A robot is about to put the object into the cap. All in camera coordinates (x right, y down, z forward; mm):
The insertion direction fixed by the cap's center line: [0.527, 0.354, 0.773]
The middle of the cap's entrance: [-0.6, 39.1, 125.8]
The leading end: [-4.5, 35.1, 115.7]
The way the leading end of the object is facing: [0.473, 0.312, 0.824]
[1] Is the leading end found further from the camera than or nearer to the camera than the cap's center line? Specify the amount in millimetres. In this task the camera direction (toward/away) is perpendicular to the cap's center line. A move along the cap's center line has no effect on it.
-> 2.5 mm nearer

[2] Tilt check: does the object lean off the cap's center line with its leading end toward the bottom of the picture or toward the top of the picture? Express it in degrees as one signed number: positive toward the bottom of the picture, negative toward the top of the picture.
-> -3

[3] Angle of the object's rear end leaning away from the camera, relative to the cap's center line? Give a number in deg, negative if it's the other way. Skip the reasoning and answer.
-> -4
